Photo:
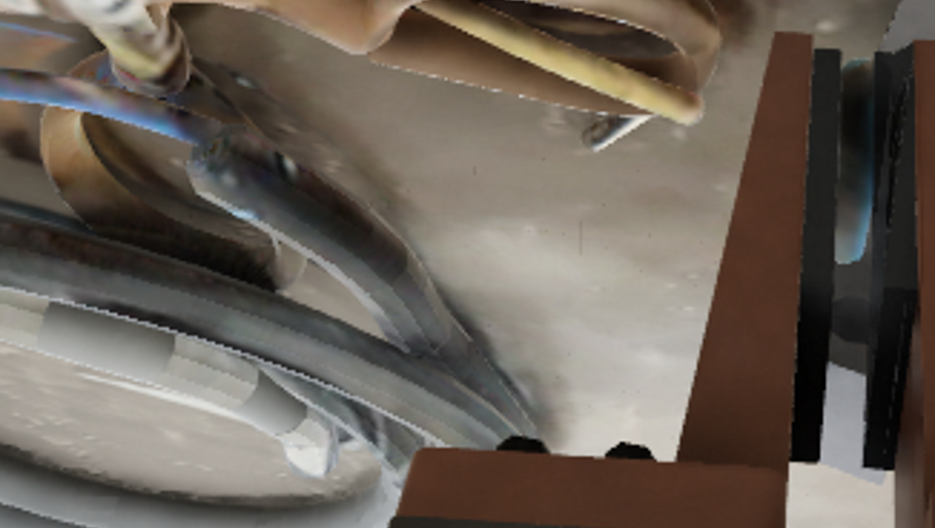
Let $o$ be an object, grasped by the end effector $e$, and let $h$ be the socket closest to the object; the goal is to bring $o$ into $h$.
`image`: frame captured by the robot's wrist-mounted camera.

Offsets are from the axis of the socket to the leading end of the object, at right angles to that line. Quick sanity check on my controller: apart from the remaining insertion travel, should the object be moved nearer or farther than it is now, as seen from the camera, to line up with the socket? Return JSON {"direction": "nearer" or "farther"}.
{"direction": "nearer"}
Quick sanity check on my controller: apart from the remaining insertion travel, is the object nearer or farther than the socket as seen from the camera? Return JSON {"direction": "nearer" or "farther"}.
{"direction": "farther"}
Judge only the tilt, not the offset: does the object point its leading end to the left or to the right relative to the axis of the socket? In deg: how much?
1.9° right
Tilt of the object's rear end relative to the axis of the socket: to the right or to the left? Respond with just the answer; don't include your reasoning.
Left
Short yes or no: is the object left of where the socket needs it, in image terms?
Yes
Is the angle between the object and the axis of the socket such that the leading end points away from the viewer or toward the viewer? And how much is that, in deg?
12.5° toward
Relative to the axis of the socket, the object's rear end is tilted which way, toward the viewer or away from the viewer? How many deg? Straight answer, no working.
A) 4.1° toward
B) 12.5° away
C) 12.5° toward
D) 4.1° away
B
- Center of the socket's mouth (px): (854, 319)
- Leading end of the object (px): (843, 255)
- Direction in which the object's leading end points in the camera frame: [-0.03, 0.72, 0.69]
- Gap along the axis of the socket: 6 mm
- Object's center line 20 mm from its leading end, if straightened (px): (856, 163)
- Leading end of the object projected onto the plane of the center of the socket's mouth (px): (840, 279)
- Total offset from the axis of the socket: 6 mm
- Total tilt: 12.6°
